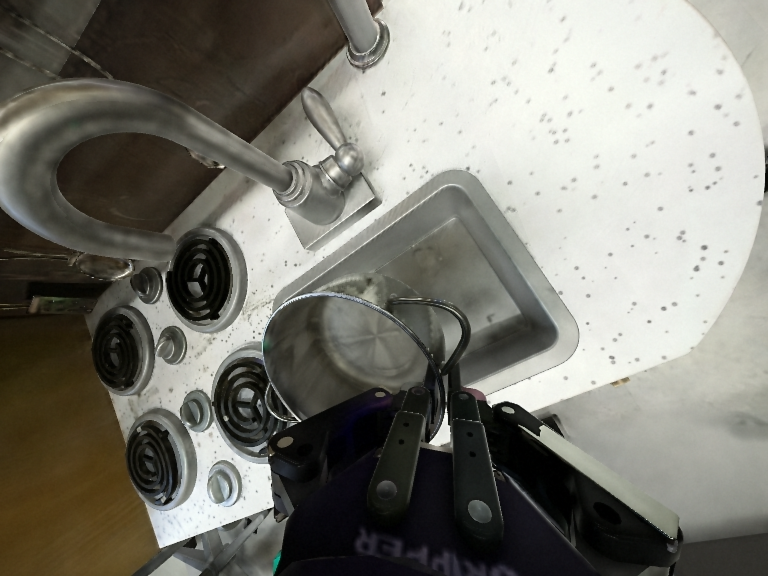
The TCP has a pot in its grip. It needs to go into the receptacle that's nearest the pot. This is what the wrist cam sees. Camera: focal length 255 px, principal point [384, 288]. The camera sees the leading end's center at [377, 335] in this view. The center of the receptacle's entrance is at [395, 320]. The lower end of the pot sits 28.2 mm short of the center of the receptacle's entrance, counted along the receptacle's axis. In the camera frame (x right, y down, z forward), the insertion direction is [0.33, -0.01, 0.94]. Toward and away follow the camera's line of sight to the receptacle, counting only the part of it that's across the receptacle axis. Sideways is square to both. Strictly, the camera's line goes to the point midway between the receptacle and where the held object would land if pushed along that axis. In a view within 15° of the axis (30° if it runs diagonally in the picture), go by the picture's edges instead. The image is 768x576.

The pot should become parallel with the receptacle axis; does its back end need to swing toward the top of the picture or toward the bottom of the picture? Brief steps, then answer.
Leading end at [377, 335]
50 mm back along its center line: [351, 373]
If it were straight, that would be at [350, 348]
The difference has a component of 22.9 px toward the bottom of the picture
At about 1.5 px/mm, that's 22.9 / 1.5 = 15.3 mm
Its back end leans asin(15.3 / 50) = 18° that way, so its leading end points toward the top of the picture
Final answer: up
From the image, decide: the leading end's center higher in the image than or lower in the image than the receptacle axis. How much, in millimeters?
lower, 5.1 mm
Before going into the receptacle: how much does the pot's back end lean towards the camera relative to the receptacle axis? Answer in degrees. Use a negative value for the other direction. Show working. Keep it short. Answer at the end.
Leading end at [377, 335]
50 mm back along its center line: [351, 373]
If it were straight, that would be at [350, 348]
The difference has a component of 11.3 px further from the camera
At about 1.3 px/mm, that's 11.3 / 1.3 = 8.7 mm
Its back end leans asin(8.7 / 50) = 10° that way, so its leading end points nearer to the camera
Final answer: -10
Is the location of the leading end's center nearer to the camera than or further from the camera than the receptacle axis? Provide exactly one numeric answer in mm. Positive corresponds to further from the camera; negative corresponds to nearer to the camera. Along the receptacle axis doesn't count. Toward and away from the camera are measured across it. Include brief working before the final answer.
Leading end at [377, 335], receptacle at [395, 320]
Gap along the axis ≈ 28.2 mm
Pushed straight in, it lands at [387, 329]
Its miss has a component of 11.2 px further from the camera
Scale that way ≈ 0.99 px/mm
Offset = 11.2 / 0.99 = 11.3 mm
Final answer: 11.3
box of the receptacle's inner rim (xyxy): [278, 178, 566, 440]
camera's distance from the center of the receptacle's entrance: 24.5 cm
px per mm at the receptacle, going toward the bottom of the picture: 1.1
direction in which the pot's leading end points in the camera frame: [0.33, -0.36, 0.87]
